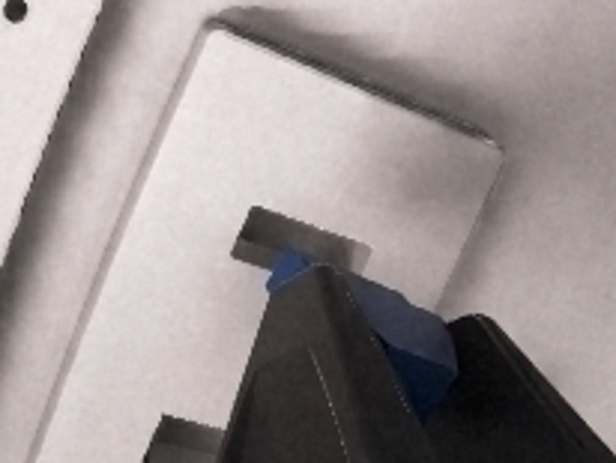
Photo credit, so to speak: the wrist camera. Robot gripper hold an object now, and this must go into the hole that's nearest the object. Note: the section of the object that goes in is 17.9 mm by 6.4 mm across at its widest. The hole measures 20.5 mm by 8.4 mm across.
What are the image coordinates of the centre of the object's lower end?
x=334, y=290

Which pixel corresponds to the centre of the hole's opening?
x=303, y=252

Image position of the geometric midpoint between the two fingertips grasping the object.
x=378, y=300

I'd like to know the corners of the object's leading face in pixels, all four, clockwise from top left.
x=288, y=244, x=401, y=293, x=378, y=332, x=264, y=286

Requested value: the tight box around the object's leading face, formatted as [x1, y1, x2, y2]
[264, 244, 401, 332]

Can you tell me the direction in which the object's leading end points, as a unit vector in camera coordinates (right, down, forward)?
[-0.34, -0.29, 0.90]

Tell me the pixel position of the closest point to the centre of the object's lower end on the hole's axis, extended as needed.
x=338, y=300

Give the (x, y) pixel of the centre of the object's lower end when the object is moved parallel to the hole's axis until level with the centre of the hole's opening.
x=300, y=242

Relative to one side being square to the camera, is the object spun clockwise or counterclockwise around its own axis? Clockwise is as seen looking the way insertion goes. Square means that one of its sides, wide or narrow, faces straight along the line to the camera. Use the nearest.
Counterclockwise

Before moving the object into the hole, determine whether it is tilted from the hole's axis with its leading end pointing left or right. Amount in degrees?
0 degrees

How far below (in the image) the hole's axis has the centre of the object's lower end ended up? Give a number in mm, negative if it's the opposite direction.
-1.6

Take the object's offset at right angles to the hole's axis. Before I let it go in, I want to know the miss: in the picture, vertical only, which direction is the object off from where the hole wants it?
Up
